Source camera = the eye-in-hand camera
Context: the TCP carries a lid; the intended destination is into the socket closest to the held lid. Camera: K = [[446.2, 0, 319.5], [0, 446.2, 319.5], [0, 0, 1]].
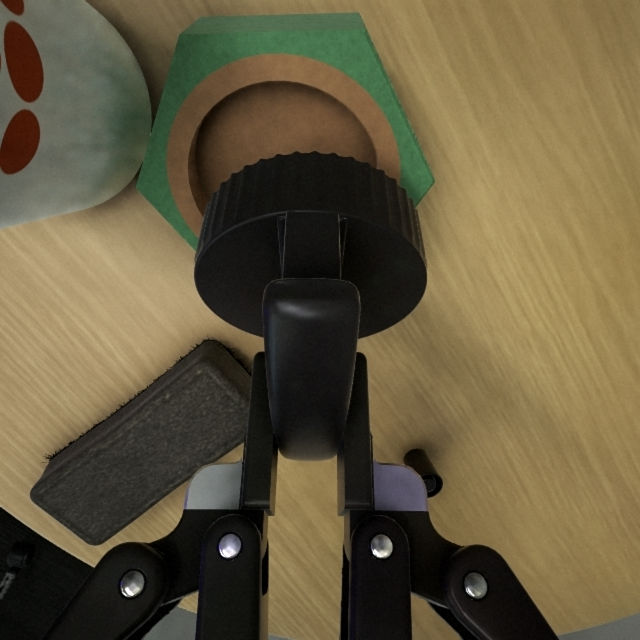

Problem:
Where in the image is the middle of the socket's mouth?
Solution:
(284, 185)

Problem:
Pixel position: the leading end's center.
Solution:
(312, 238)

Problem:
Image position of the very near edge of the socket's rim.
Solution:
(290, 81)

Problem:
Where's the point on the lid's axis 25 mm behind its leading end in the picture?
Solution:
(310, 303)

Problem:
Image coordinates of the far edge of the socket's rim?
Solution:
(279, 263)

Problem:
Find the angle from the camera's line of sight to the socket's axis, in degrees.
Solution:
26

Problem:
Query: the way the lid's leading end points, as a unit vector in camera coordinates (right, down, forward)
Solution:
[0.00, -0.86, 0.50]

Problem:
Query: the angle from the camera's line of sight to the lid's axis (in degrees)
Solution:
49

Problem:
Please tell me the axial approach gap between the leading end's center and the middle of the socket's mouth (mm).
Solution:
31.6

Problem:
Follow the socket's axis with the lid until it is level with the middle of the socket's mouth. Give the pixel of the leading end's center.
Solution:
(313, 193)

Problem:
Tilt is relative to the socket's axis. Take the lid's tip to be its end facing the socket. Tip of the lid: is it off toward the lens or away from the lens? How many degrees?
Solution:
Toward the lens, 18°

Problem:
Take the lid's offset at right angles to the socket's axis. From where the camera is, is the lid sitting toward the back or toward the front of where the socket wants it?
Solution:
back

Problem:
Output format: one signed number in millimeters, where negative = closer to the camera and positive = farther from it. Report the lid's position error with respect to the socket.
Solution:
2.0

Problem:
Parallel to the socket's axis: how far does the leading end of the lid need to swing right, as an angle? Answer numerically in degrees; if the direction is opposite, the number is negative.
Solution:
2
